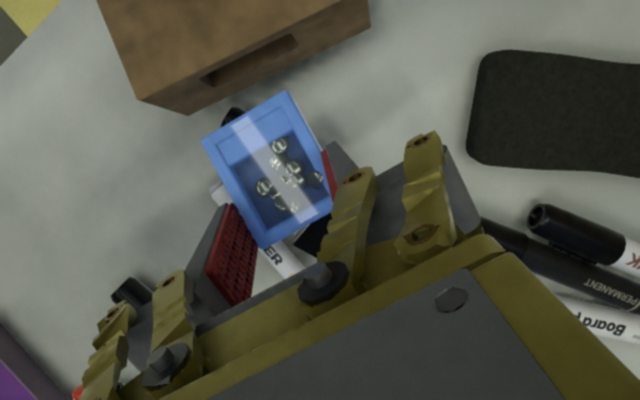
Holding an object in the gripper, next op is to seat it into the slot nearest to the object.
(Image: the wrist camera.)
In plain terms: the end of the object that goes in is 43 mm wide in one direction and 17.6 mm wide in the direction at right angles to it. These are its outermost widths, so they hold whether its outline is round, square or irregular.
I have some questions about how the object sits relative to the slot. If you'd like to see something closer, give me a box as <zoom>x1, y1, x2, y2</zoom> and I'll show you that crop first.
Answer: <zoom>50, 10, 330, 290</zoom>
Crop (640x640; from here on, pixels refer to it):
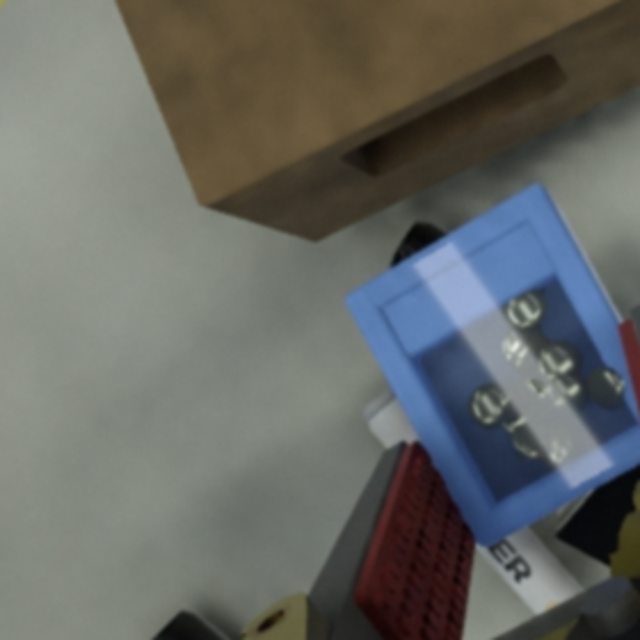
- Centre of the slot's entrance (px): [457, 119]
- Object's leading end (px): [450, 244]
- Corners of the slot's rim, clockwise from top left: [336, 157], [549, 51], [571, 82], [375, 178]
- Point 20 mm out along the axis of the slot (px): [496, 214]
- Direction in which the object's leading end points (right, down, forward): [-0.48, -0.88, 0.02]
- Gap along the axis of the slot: 22.1 mm

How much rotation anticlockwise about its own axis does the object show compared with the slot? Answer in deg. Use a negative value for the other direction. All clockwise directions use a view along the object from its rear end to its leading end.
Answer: -3

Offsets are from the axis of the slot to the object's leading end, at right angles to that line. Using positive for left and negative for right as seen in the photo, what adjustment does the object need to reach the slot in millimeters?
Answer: -10.5 mm

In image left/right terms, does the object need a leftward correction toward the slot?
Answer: No

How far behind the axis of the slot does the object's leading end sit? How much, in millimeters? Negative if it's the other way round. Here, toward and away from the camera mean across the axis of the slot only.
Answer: -0.2

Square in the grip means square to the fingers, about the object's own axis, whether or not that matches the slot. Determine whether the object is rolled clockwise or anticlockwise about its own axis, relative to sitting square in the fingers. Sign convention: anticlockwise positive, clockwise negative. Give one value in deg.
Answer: -1

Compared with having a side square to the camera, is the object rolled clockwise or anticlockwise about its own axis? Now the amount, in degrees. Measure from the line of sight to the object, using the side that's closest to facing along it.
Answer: Anticlockwise, 9°

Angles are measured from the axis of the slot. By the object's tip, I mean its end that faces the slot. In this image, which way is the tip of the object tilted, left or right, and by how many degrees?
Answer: Left, 6 degrees
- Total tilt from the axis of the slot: 6°
